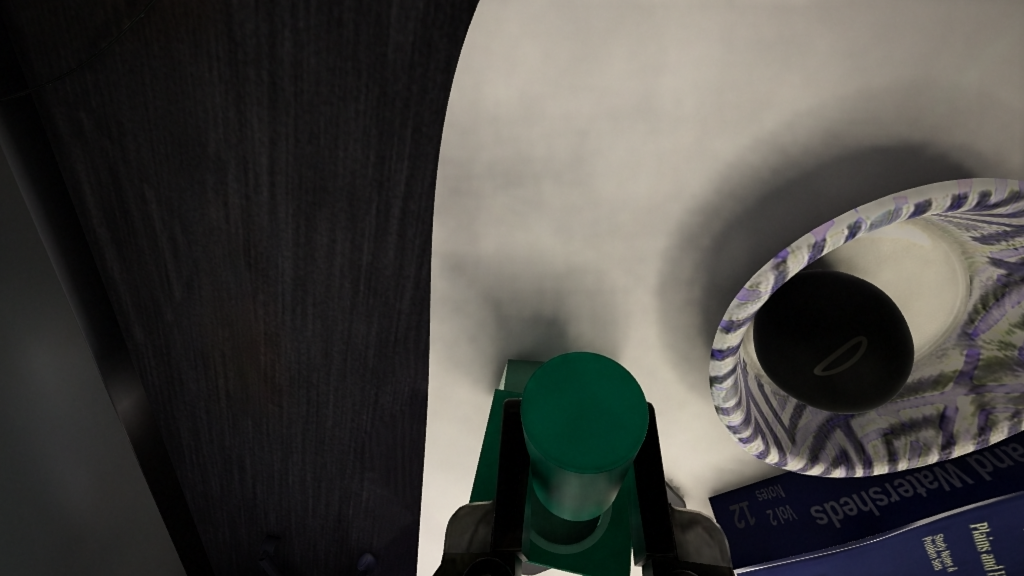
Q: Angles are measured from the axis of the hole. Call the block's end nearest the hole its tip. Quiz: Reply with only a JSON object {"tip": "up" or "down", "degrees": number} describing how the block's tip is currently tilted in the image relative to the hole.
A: {"tip": "down", "degrees": 3.7}
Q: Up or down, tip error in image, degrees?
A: Down 3.7°
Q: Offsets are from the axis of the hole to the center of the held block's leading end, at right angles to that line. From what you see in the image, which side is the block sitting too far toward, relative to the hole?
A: The right
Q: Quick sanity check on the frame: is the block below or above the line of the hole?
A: Above
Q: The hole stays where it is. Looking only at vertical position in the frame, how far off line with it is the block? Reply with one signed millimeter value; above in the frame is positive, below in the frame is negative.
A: +3 mm
